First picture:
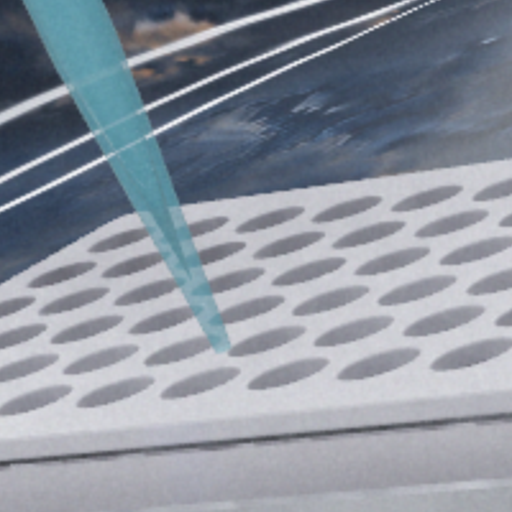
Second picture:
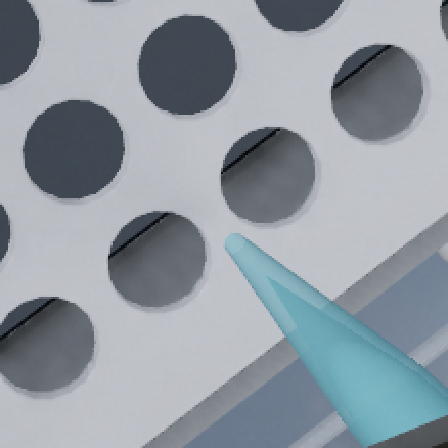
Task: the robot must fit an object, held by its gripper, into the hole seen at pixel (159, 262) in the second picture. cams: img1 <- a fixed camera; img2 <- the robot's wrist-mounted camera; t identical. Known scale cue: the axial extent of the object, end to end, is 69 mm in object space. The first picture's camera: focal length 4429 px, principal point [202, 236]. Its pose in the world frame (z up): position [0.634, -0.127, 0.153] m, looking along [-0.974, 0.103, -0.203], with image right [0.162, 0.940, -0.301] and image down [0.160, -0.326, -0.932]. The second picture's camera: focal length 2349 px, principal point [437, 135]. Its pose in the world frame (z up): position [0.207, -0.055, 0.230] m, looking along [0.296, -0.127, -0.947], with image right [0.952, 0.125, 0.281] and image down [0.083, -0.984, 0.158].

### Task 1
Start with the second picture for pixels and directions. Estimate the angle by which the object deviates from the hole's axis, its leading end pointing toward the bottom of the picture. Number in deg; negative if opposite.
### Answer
-8
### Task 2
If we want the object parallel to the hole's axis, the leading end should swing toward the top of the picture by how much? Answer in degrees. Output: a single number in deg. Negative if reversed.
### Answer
-8
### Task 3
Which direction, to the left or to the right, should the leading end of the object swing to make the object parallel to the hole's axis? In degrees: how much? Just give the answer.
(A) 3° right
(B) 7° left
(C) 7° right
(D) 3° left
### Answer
C
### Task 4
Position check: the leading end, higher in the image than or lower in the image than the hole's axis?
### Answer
higher
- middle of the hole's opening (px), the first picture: [199, 382]
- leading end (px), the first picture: [223, 349]
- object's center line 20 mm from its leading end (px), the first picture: [137, 160]
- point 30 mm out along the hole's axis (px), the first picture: [99, 76]
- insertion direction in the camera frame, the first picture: [0.30, 0.93, 0.20]
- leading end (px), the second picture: [234, 242]
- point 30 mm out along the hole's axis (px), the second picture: [240, 361]
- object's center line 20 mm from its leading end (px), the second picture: [330, 340]
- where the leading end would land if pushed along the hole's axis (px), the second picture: [225, 234]
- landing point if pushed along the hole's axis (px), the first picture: [234, 383]
